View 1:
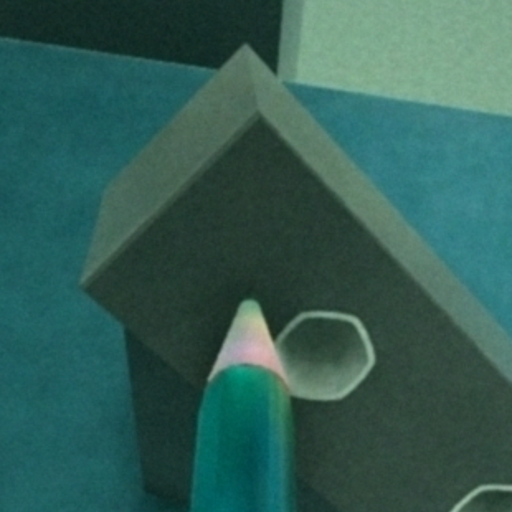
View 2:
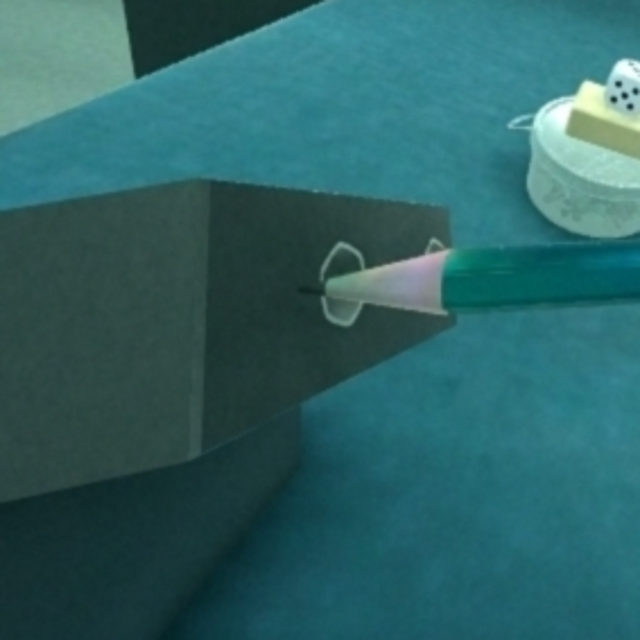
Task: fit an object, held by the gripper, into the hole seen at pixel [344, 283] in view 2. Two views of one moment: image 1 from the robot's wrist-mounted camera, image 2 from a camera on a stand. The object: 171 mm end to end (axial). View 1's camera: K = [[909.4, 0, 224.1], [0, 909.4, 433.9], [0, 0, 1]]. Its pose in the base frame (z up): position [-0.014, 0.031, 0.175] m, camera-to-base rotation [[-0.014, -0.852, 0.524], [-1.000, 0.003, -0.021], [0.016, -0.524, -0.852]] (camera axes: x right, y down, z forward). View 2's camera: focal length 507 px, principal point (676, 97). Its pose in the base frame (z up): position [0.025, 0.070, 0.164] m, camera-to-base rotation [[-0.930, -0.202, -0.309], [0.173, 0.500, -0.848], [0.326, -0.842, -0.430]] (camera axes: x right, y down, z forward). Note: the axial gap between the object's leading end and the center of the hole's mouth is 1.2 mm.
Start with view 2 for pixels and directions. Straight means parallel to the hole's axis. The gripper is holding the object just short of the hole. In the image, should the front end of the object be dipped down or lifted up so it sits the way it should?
down
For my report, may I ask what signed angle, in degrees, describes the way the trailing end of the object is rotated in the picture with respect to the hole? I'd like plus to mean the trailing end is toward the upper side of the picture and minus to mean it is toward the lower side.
-8°
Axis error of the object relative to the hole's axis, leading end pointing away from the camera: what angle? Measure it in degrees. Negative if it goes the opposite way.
-4
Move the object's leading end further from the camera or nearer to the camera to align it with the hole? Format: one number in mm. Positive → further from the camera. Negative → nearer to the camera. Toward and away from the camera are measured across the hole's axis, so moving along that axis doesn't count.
+10.7
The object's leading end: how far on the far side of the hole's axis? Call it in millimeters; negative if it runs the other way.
-10.7
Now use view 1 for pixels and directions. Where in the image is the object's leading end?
(250, 289)
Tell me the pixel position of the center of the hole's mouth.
(321, 357)
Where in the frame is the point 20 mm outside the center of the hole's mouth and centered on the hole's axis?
(348, 478)
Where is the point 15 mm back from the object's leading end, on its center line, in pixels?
(246, 393)
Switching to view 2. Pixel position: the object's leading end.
(299, 289)
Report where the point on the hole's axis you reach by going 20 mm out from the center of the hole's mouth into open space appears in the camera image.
(503, 253)
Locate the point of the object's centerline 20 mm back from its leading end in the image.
(491, 279)
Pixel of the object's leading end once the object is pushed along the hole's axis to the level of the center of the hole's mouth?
(287, 291)
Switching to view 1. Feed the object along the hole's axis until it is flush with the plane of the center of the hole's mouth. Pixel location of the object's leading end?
(249, 284)
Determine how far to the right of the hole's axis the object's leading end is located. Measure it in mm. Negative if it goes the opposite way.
-5.7
